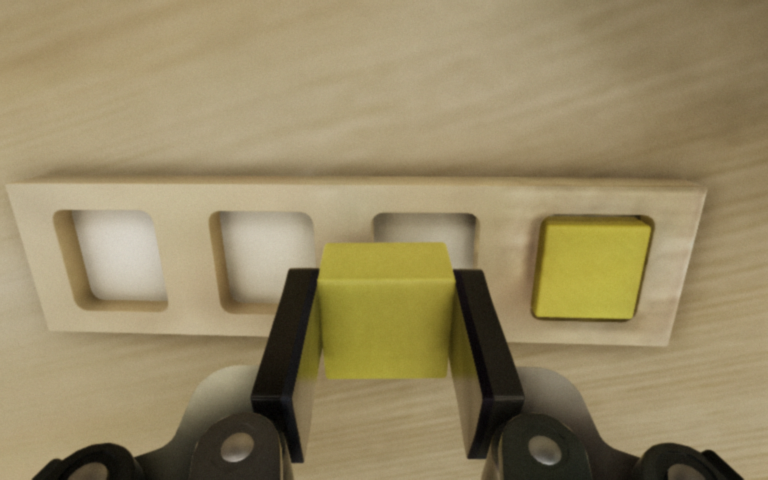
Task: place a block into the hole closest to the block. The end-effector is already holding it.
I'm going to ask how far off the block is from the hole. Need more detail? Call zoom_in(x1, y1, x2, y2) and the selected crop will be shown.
zoom_in(180, 140, 520, 480)
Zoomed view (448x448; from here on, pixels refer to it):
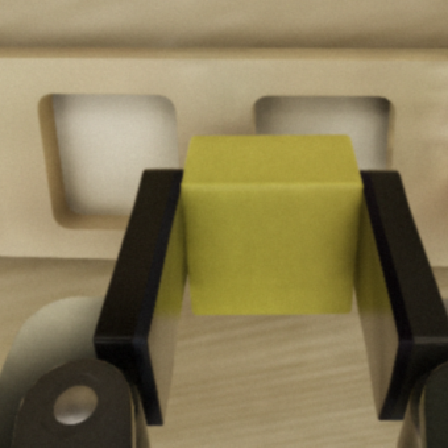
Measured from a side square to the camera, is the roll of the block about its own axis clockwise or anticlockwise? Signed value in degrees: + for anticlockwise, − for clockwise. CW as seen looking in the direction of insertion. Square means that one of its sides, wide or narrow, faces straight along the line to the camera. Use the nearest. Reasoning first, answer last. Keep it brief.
Across its leading end, its midline runs from (195, 198) to (345, 197)
Square to the camera, that would run from (195, 198) to (345, 196)
So it's rolled about 1° clockwise
Final answer: -1
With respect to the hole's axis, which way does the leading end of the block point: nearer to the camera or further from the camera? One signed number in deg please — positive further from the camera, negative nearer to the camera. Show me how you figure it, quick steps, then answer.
If it were straight, the block would be seen about 26° from end-on
It's seen about 36° from end-on
Its rear end leans 36 - 26 = 10° further from the camera, so its leading end points nearer to the camera
Final answer: -10
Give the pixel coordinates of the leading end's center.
(270, 197)
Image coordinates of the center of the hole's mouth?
(321, 168)
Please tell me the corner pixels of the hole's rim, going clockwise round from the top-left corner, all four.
(250, 95), (396, 96), (387, 236), (253, 233)
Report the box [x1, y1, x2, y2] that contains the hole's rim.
[250, 95, 396, 236]
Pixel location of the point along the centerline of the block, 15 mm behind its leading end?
(271, 246)
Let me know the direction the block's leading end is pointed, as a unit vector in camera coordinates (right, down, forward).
[-0.01, -0.49, 0.87]
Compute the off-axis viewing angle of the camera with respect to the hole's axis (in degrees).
23°
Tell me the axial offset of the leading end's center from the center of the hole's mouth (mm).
22.1 mm
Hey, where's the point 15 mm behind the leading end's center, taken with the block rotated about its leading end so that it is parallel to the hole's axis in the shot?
(266, 234)
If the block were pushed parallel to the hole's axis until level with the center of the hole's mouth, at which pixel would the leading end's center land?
(275, 157)
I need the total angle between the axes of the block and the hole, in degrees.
11°
